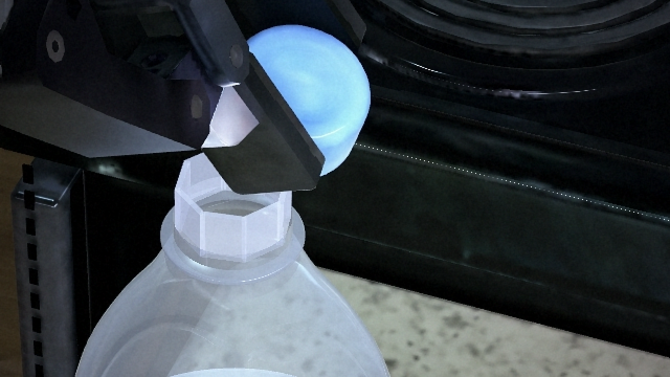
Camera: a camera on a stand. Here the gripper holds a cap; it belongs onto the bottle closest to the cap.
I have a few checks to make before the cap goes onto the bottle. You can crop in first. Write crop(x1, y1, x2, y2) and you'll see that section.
crop(80, 0, 430, 350)
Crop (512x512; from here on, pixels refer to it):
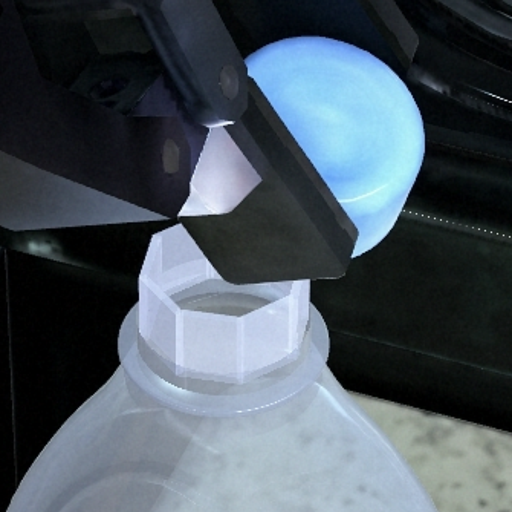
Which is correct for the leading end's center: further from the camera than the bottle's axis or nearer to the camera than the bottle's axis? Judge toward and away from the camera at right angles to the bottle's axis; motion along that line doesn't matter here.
nearer
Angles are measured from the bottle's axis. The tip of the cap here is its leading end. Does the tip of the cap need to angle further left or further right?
Further right
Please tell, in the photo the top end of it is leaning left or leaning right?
right
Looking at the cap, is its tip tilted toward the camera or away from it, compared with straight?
away
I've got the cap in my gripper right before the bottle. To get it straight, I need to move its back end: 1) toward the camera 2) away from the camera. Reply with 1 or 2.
2
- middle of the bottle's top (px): (224, 266)
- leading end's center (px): (301, 172)
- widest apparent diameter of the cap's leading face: 213 px
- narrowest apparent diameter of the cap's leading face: 175 px
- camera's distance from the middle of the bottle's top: 60.3 cm
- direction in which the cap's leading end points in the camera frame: [-0.26, 0.49, 0.83]
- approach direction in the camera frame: [-0.02, 0.76, 0.65]
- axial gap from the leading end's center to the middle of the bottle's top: 20 mm
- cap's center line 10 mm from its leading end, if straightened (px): (302, 120)
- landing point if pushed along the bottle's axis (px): (299, 270)
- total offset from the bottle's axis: 12 mm
